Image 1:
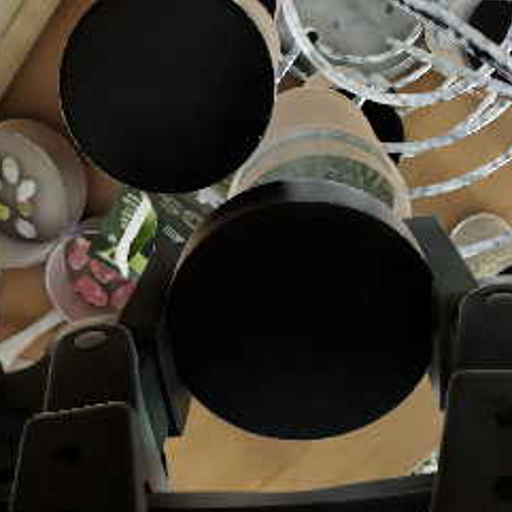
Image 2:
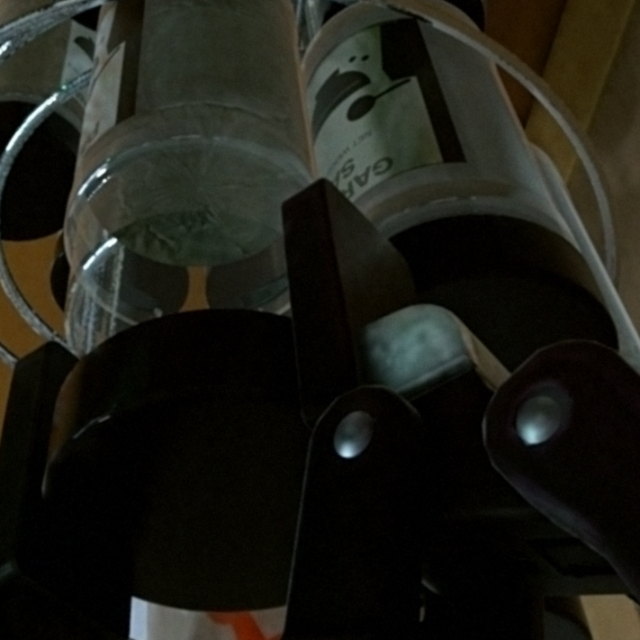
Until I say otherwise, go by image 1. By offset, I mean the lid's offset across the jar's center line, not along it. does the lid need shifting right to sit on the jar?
yes

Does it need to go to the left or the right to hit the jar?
right

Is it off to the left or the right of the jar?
left
